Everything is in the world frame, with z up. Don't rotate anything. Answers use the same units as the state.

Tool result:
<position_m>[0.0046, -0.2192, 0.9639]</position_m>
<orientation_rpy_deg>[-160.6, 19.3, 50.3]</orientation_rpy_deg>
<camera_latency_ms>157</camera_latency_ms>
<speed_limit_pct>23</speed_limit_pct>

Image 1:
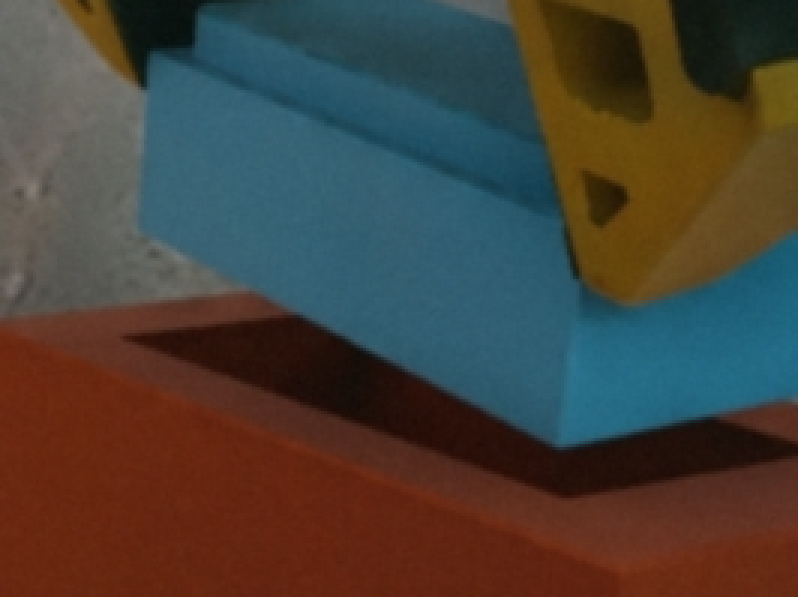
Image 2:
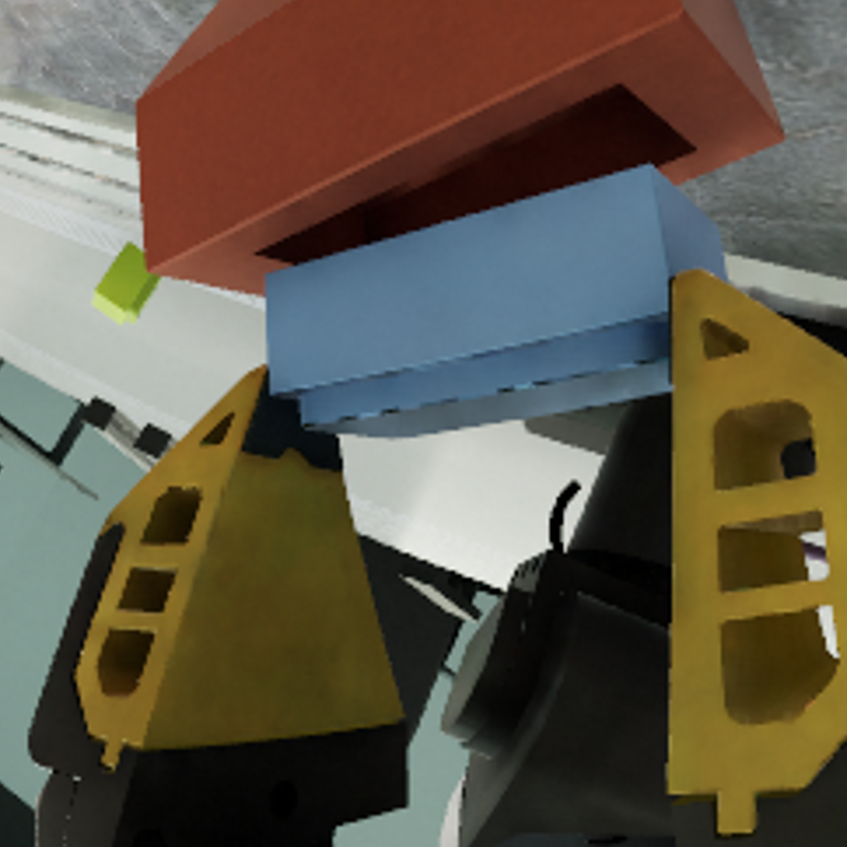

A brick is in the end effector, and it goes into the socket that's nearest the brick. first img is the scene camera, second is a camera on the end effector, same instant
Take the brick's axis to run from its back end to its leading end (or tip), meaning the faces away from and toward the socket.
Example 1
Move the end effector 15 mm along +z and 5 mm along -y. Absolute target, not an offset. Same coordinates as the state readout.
[0.0046, -0.2242, 0.9789]
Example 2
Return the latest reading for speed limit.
23%
